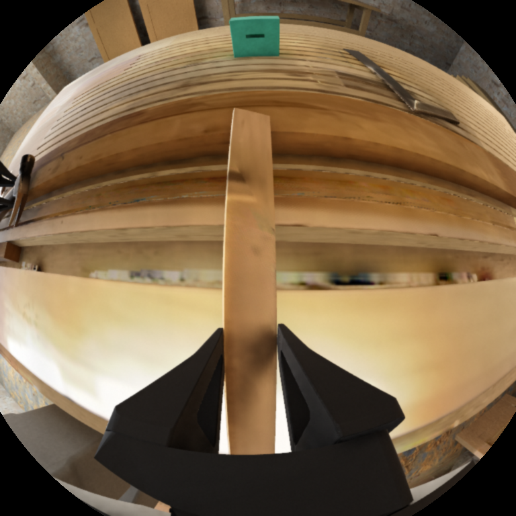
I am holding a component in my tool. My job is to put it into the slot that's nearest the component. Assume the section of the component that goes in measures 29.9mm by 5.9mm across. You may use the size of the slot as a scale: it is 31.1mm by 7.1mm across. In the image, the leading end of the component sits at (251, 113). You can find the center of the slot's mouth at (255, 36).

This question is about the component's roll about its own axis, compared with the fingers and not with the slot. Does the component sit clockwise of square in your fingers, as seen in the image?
Yes
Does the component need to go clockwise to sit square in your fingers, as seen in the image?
No
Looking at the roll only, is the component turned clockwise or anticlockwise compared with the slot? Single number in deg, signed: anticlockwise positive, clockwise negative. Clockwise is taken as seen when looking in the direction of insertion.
-20
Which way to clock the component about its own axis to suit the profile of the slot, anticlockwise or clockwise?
anticlockwise
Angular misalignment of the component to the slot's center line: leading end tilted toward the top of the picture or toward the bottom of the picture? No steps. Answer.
up
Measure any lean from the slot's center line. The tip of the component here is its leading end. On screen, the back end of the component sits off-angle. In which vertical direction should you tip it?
Up
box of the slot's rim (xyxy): [245, 34, 264, 38]
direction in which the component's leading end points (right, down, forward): [-0.01, -0.98, 0.19]
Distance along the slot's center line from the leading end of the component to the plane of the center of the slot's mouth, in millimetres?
Unclear from nearly end-on: probably 242 to 285 mm. A look from the side would settle it.
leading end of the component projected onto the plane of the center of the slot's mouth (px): (255, 36)
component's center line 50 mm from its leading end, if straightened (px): (249, 156)
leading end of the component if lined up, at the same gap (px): (250, 113)
